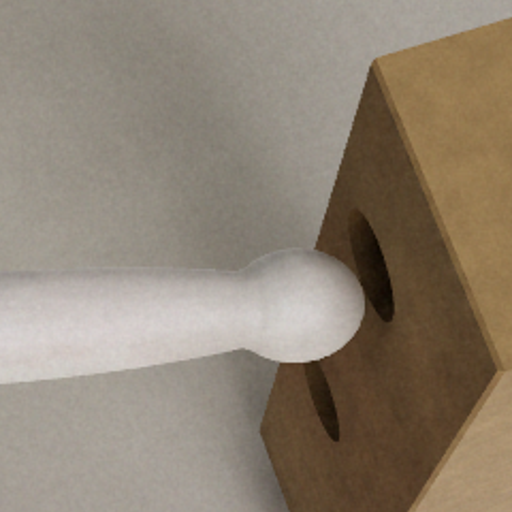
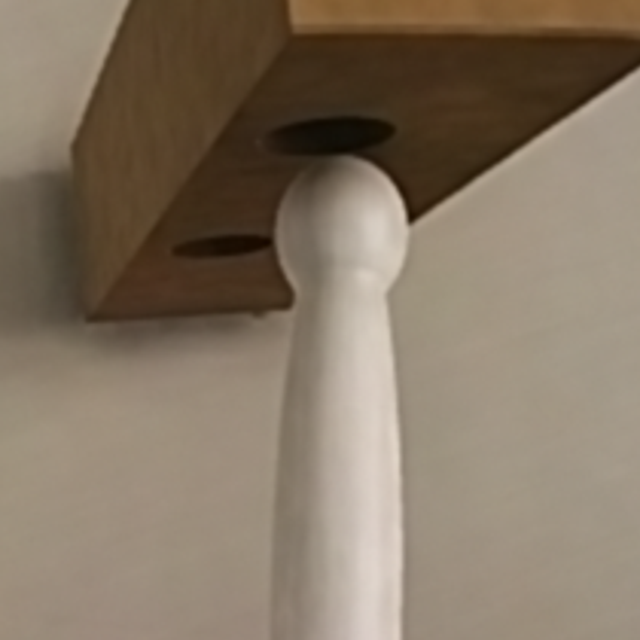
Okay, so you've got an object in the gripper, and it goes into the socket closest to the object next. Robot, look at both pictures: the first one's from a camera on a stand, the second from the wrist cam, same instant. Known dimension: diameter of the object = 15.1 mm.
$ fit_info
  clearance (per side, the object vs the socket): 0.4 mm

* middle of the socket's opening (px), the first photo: (370, 265)
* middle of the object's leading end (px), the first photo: (361, 300)
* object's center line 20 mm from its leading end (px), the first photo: (218, 311)
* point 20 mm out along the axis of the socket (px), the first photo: (228, 310)
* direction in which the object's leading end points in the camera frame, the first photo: [0.94, -0.06, 0.34]
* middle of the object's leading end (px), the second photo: (342, 161)
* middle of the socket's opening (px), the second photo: (326, 137)
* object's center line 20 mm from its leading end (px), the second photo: (339, 318)
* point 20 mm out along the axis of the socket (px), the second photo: (344, 307)
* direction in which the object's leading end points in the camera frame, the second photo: [0.03, -0.97, 0.24]
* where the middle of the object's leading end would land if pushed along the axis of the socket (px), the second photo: (341, 146)
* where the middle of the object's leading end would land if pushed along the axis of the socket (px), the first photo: (374, 296)
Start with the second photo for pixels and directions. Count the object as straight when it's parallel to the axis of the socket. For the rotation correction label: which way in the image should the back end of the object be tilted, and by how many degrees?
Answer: Right, 6°
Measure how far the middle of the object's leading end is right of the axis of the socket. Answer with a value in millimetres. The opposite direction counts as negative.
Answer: 1.6
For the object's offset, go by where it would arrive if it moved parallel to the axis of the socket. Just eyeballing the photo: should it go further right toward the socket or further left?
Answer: It should go further left.
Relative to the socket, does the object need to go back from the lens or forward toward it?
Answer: Forward toward the lens, 5.1 mm.
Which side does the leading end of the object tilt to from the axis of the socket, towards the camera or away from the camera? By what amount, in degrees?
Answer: 14 degrees away
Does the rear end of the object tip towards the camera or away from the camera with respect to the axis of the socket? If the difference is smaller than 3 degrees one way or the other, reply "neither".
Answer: towards
